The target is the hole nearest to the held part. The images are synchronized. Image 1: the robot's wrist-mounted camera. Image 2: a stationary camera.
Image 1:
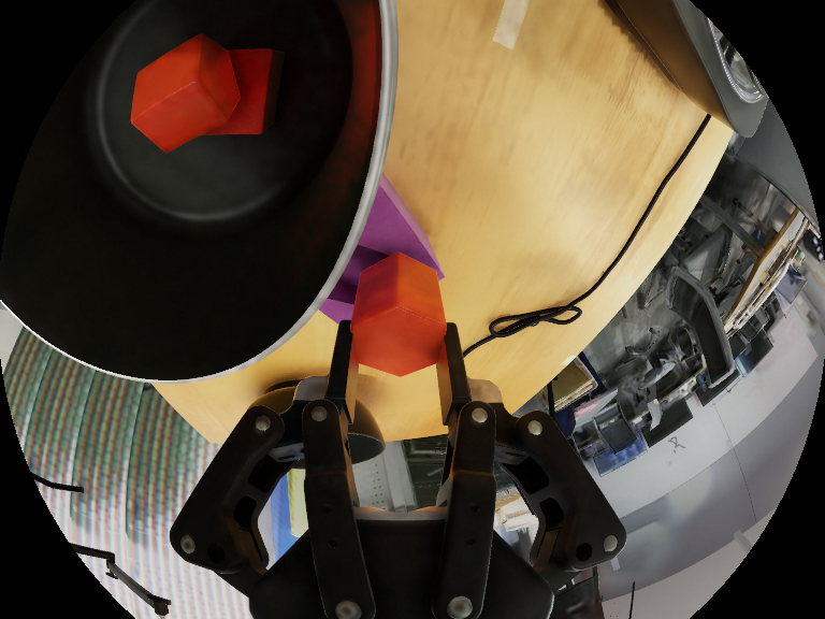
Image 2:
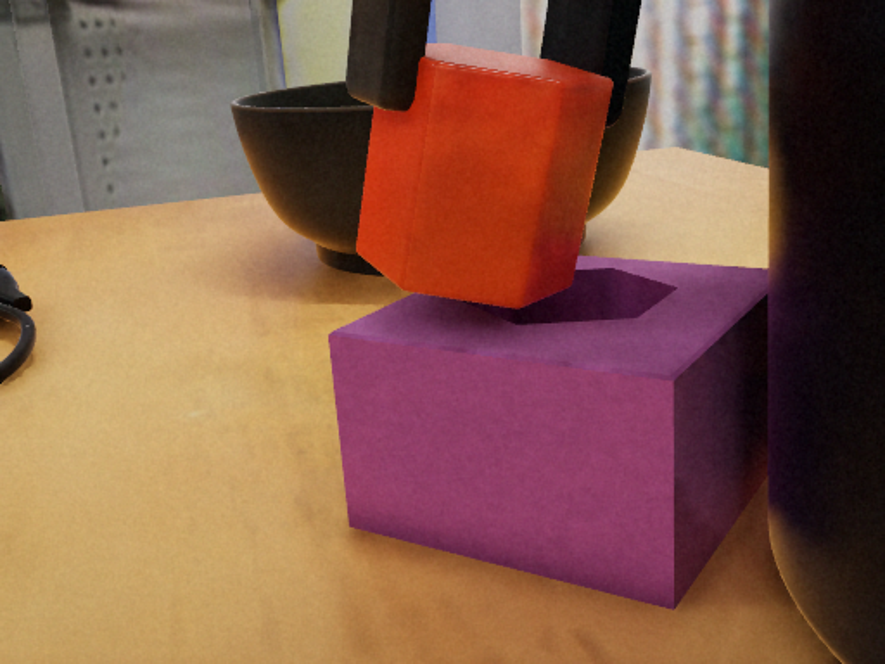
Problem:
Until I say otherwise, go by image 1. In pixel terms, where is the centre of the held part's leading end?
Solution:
[399, 287]
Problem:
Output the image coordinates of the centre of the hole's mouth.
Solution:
[355, 277]
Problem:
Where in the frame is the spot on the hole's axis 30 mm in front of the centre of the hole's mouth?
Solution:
[360, 322]
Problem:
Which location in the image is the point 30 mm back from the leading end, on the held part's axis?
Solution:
[399, 329]
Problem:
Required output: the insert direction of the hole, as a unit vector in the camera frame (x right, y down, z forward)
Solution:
[-0.20, -0.73, 0.65]
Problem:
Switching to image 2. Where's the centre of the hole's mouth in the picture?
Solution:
[568, 293]
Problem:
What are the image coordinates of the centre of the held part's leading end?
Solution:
[463, 271]
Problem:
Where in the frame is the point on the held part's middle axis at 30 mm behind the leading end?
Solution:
[489, 115]
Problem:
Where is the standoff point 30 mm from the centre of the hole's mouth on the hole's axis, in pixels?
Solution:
[563, 142]
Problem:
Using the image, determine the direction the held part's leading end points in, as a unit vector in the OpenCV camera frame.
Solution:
[-0.15, 0.93, 0.35]
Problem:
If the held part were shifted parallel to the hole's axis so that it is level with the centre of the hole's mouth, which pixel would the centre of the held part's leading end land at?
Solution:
[466, 309]
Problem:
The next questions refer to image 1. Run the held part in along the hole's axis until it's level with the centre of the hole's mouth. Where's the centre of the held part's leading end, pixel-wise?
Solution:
[396, 277]
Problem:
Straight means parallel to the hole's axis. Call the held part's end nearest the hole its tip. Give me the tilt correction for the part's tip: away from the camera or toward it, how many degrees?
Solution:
Toward the camera, 9.3°
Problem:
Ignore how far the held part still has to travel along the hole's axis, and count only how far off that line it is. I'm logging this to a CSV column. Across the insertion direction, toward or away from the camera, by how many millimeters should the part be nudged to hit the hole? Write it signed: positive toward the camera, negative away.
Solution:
5.4
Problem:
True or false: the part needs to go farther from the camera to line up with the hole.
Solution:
False
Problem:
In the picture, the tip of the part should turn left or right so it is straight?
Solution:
left
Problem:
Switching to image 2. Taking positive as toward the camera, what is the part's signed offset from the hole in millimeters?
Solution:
+7.2 mm
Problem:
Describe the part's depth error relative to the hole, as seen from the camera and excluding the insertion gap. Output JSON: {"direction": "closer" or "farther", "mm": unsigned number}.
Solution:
{"direction": "closer", "mm": 7.2}
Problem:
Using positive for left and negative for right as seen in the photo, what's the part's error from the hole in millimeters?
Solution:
+20.3 mm
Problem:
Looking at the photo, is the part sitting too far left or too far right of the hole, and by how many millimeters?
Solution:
Too far left, 20.3 mm
